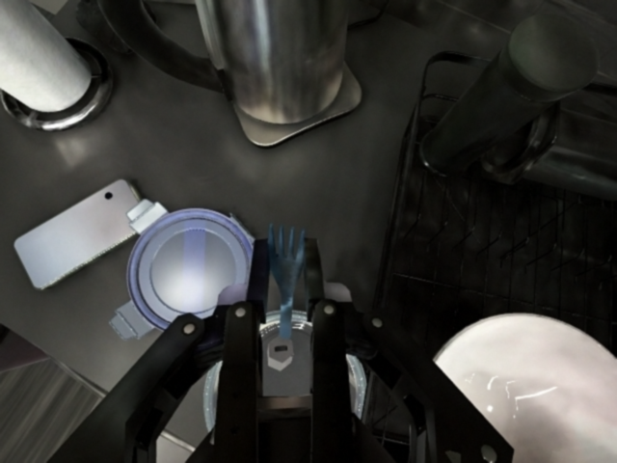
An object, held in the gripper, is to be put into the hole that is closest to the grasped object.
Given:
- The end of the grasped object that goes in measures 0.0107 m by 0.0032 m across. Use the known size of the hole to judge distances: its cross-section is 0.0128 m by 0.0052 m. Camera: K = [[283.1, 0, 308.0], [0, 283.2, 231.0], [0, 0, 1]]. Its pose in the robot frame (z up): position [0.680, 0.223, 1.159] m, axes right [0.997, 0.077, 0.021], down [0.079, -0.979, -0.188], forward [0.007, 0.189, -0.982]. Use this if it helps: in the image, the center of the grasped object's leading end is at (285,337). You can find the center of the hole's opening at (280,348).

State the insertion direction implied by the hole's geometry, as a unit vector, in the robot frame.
[-0.09, -0.46, -0.88]

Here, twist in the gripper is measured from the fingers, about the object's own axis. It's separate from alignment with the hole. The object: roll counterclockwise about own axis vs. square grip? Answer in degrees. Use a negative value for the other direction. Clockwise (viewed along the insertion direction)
-12

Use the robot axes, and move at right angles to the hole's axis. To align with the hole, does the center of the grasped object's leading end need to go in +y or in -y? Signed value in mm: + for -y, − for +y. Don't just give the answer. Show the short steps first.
Move right ≈ -1.6 mm, along [0.99, -0.15, -0.02]
Move away from the camera ≈ -3.6 mm, along [0.12, 0.87, -0.47]
y: -1.6 × -0.15 + -3.6 × 0.87 = -2.9 mm
Final answer: 2.9

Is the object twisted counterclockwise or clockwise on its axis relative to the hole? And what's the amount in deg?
Clockwise, 17°

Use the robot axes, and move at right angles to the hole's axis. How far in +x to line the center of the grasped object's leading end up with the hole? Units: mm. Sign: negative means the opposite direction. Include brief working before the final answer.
Move right ≈ -1.6 mm, along [0.99, -0.15, -0.02]
Move away from the camera ≈ -3.6 mm, along [0.12, 0.87, -0.47]
x: -1.6 × 0.99 + -3.6 × 0.12 = -2.0 mm
Final answer: -2.0

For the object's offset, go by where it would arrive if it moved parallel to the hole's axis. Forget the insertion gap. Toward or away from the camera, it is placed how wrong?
Too far away from the camera

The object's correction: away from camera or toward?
Toward the camera.

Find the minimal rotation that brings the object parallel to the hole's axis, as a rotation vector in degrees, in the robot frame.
[-1, 4, -2]

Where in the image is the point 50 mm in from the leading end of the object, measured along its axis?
(285,318)

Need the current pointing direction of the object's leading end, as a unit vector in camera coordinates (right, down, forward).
[-0.07, 0.60, 0.79]

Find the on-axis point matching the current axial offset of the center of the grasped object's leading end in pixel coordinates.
(282,341)

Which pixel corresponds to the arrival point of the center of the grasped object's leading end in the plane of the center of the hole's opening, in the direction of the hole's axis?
(283,345)
